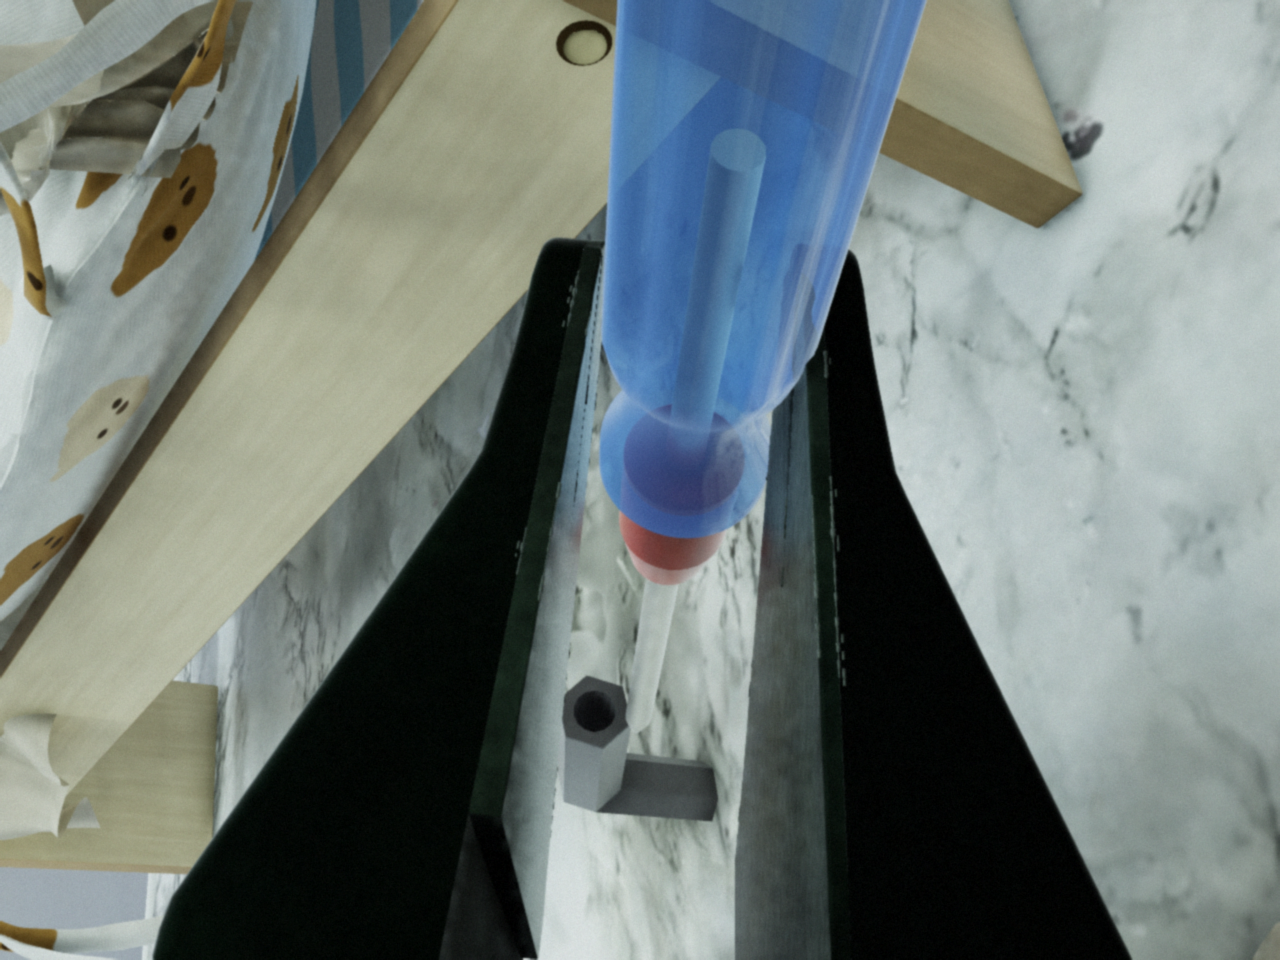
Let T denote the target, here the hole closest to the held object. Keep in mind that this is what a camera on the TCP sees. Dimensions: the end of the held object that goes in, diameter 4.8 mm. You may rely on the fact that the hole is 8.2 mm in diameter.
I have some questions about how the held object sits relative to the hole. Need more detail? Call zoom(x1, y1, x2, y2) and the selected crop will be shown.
zoom(550, 660, 730, 840)
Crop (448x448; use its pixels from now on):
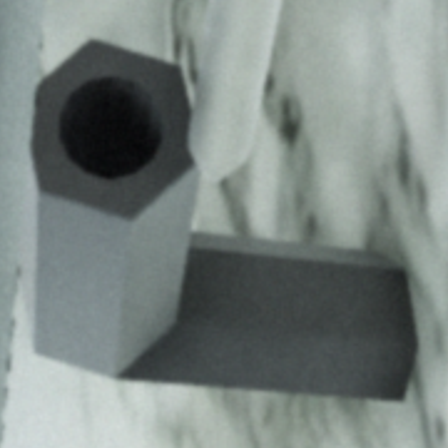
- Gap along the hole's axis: 2 mm
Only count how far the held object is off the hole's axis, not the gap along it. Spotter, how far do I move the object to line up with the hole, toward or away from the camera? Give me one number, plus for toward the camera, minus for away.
-3 mm
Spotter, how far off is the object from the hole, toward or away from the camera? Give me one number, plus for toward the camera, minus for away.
+3 mm
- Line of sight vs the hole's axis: 18°
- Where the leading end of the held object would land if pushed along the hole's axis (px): [212, 182]
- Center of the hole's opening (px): [110, 127]
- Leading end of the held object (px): [214, 173]
